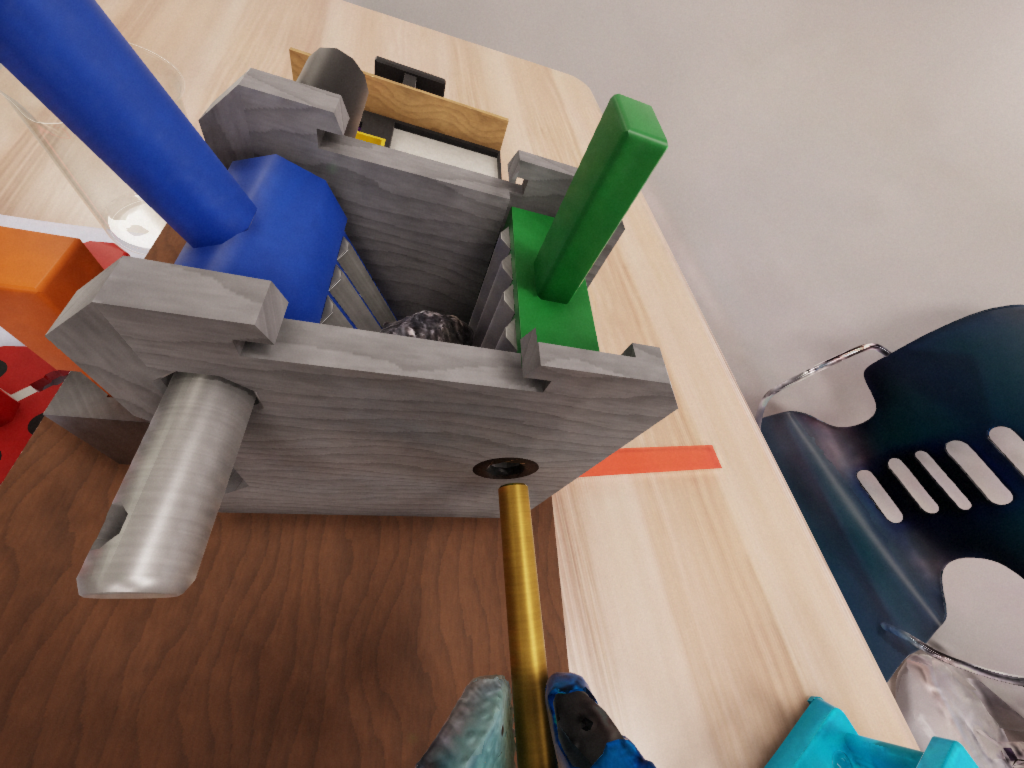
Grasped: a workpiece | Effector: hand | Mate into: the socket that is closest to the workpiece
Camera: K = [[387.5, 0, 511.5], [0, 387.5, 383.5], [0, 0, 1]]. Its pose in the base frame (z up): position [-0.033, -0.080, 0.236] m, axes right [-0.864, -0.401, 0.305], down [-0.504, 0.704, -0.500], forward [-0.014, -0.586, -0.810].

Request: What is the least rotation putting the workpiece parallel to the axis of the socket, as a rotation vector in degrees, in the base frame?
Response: [2, 1, -4]

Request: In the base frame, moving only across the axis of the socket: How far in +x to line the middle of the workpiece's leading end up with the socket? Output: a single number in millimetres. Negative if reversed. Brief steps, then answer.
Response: Move right ≈ -1.7 mm, along [-0.85, -0.42, 0.31]
Move away from the camera ≈ -0.4 mm, along [-0.27, -0.14, -0.95]
x: -1.7 × -0.85 + -0.4 × -0.27 = 1.6 mm
Final answer: +1.6

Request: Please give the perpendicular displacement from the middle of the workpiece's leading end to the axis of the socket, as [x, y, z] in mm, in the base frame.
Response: [1.6, 0.8, -0.2]

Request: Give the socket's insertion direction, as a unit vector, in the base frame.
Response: [0.45, -0.89, 0.01]

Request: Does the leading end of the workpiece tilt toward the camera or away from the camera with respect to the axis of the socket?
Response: Toward

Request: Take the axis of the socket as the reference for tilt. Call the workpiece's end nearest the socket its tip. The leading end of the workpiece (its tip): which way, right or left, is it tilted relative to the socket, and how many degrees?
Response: Left, 4°

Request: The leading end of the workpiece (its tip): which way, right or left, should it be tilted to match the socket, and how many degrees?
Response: Right, 4°

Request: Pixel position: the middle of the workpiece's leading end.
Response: (512, 486)

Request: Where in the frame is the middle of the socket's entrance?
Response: (506, 468)

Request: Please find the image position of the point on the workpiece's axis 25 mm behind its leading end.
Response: (522, 592)

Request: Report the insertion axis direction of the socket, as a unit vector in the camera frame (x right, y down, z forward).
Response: [-0.03, -0.86, 0.51]

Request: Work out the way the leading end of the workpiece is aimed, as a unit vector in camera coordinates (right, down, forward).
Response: [-0.09, -0.88, 0.46]

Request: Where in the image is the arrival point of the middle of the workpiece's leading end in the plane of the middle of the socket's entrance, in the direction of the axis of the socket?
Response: (512, 468)
